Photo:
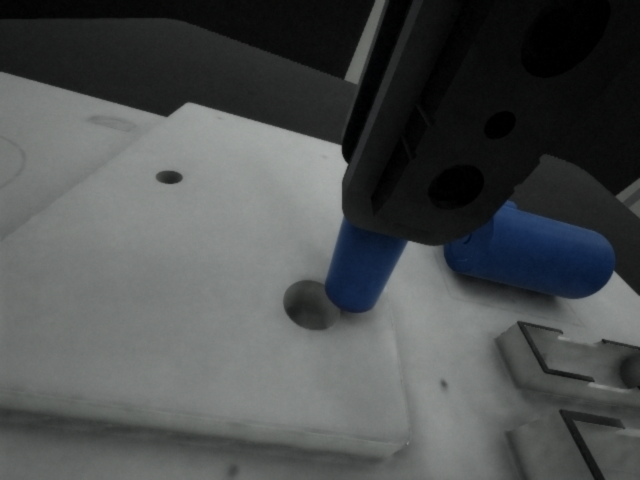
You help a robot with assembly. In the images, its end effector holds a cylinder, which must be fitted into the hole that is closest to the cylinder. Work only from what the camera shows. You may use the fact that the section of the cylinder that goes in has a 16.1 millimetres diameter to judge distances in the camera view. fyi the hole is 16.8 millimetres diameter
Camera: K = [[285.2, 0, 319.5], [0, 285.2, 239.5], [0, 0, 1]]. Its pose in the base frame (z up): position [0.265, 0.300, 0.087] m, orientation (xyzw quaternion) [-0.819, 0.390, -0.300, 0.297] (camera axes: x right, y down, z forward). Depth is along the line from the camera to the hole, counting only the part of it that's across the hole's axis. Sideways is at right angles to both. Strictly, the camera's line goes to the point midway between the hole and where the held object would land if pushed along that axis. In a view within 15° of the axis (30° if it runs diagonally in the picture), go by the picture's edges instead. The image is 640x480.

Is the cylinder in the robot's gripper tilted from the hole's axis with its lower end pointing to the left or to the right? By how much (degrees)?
5 degrees right

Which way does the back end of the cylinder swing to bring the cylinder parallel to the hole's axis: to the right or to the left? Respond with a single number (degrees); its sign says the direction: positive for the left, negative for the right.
-5

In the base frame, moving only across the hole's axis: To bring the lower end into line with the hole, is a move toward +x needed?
no

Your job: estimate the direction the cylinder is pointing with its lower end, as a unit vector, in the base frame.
[0.06, -0.08, -0.99]

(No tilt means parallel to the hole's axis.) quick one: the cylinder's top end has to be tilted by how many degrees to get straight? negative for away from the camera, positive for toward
-3°

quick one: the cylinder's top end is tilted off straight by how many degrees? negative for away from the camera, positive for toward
+3°

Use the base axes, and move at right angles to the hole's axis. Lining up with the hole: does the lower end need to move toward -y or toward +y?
+y

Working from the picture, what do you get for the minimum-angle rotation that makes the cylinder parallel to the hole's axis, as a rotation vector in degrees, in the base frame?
[5, 3, 0]

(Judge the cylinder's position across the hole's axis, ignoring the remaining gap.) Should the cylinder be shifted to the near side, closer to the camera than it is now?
Yes

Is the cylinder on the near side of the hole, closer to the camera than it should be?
No

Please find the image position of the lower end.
[351, 290]

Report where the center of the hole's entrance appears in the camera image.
[312, 303]

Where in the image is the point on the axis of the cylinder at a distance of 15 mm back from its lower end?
[364, 254]

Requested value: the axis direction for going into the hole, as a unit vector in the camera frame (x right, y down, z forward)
[-0.26, 0.72, 0.64]

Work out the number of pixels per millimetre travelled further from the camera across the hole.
2.8

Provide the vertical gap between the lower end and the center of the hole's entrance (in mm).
4.6

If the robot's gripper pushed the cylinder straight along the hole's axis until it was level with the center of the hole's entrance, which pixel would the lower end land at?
[346, 299]
